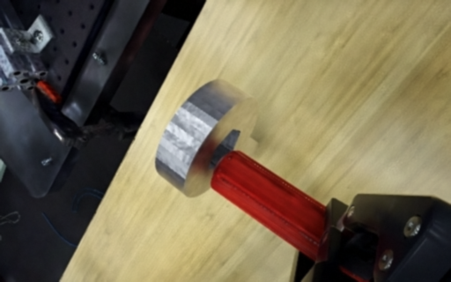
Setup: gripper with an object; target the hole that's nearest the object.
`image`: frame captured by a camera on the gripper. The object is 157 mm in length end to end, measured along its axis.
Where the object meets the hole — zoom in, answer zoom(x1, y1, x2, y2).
zoom(160, 90, 330, 260)
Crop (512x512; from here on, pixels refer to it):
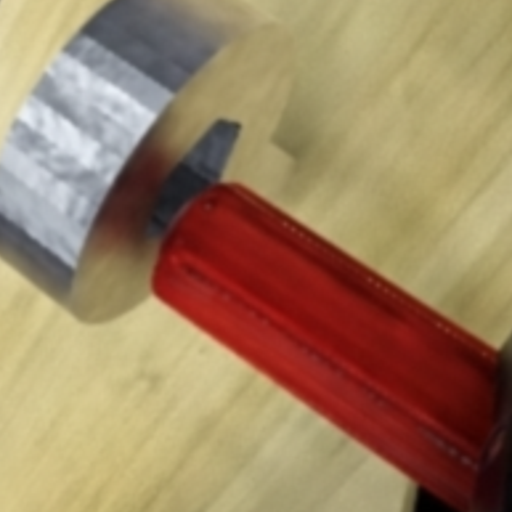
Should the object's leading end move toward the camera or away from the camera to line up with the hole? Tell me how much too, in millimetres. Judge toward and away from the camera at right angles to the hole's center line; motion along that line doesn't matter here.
Toward, 3 mm
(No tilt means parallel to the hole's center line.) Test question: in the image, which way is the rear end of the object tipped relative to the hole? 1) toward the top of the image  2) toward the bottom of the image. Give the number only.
1
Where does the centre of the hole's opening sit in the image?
[194, 180]
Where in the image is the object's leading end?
[175, 223]
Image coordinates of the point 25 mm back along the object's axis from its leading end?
[281, 295]
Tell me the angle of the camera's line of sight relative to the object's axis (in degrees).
75 deg
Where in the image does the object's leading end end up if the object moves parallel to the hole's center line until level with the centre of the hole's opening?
[170, 220]
